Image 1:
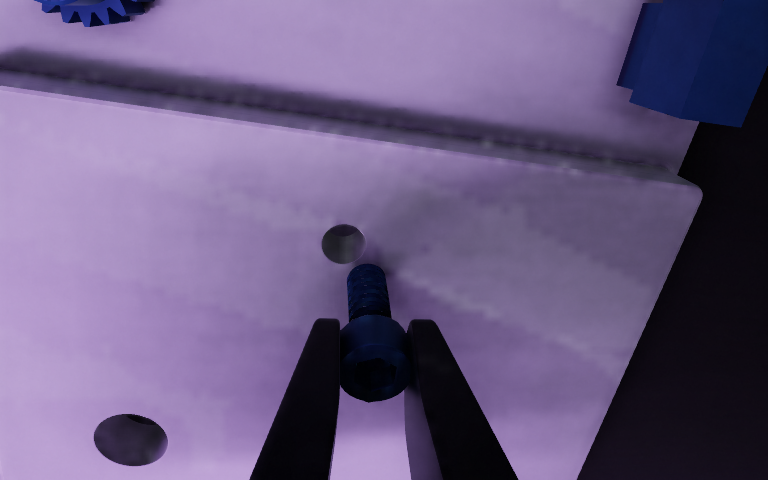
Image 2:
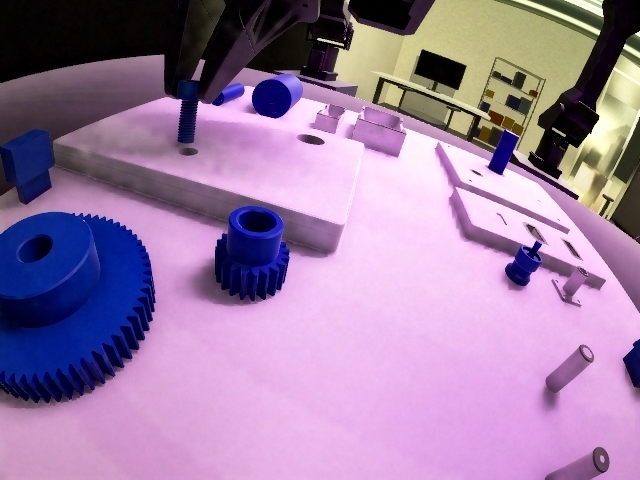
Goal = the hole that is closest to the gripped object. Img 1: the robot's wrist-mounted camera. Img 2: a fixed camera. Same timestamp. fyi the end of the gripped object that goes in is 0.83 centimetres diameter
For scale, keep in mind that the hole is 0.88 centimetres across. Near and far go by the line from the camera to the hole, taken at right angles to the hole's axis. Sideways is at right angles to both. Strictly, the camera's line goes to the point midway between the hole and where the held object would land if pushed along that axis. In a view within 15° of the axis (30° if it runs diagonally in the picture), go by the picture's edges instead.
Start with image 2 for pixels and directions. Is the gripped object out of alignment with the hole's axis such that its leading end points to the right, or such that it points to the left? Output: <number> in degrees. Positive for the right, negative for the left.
-2.4

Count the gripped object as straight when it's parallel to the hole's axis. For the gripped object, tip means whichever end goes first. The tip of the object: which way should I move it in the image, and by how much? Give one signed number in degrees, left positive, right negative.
-2.4°

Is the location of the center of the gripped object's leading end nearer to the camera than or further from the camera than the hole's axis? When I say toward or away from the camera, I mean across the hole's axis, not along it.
Further

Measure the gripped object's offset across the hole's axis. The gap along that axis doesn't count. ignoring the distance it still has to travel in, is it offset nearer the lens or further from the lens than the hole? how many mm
further from the lens, 8 mm

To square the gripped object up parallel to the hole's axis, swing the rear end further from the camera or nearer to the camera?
Nearer

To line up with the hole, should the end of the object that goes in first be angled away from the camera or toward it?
away
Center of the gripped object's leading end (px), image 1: (366, 278)
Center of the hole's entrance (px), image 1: (343, 244)
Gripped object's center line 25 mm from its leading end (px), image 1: (372, 360)
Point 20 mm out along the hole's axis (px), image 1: (345, 294)
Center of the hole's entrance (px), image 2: (188, 151)
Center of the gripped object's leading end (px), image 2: (185, 141)
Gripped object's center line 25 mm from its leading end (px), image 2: (191, 88)
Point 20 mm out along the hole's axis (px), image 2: (190, 108)
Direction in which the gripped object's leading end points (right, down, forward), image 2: [-0.24, 0.83, 0.51]
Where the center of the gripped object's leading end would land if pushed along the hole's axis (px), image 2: (185, 144)
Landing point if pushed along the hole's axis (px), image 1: (365, 274)
